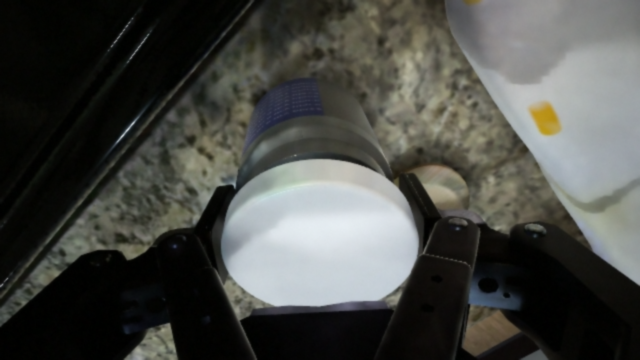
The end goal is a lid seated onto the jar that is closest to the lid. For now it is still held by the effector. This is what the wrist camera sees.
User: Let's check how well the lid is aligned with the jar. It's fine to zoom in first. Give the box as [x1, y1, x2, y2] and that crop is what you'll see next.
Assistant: [140, 30, 470, 360]
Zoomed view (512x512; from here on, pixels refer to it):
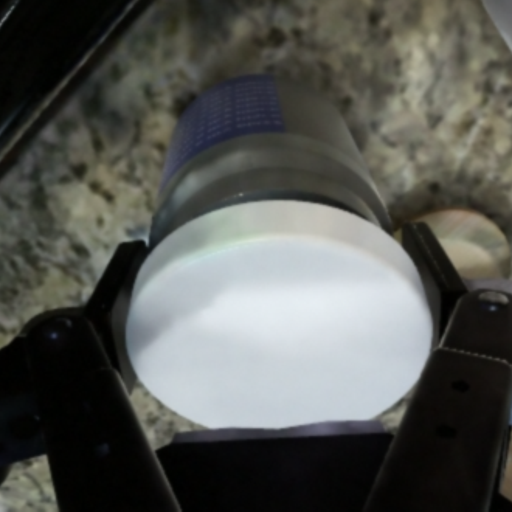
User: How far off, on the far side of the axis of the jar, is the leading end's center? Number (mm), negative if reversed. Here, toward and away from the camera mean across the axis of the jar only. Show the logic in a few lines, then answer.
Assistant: Leading end at [278, 317], jar at [276, 300]
Gap along the axis ≈ 5.6 mm
Pushed straight on, it lands at [277, 301]
Its miss has a component of 1.4 px further from the camera
Scale that way ≈ 3.4 px/mm
Offset = 1.4 / 3.4 = 0.4 mm
=> 0.4
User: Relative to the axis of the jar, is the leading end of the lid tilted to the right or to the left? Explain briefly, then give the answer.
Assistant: Leading end at [278, 317]
10 mm back along its center line: [279, 351]
If it were straight, that would be at [281, 347]
The difference has a component of 2.6 px to the left
At about 4.71 px/mm, that's 2.6 / 4.71 = 0.6 mm
Its tail end leans asin(0.6 / 10) = 3° that way, so its leading end points to the right
=> Right
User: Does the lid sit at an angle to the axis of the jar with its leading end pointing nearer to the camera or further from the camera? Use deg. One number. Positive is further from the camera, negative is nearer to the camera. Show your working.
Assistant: If it were straight, the lid would be seen about 39° from end-on
It's seen about 47° from end-on
Its tail end leans 47 - 39 = 8° further from the camera, so its leading end points nearer to the camera
=> -8
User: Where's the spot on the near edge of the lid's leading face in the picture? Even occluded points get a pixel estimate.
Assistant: [266, 198]
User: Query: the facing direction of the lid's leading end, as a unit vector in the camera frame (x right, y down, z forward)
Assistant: [-0.01, -0.63, 0.78]
